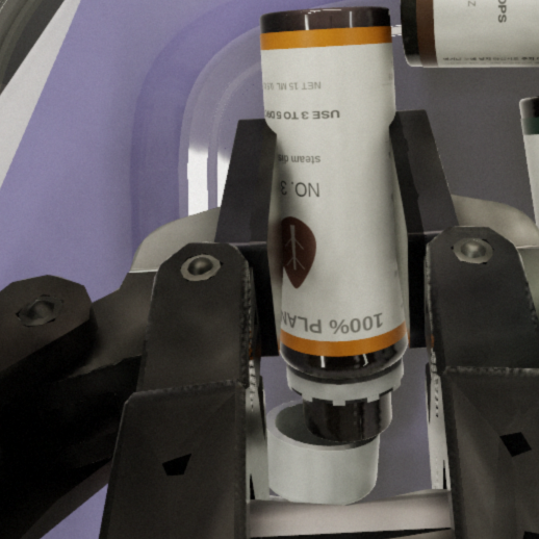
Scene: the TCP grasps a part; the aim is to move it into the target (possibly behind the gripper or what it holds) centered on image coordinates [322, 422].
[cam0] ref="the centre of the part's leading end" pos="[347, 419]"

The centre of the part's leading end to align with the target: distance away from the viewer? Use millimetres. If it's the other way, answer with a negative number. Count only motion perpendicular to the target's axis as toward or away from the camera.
+0.5
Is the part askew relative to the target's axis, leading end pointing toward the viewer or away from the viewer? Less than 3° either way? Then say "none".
away
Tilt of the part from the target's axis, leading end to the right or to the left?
right
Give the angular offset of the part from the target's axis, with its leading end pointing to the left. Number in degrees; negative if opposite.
-7
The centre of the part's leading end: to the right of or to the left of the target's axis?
right
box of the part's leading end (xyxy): [303, 397, 392, 443]
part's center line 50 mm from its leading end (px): [332, 151]
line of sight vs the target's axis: 66°
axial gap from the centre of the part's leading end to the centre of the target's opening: 1.3 mm
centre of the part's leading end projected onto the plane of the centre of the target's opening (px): [347, 426]
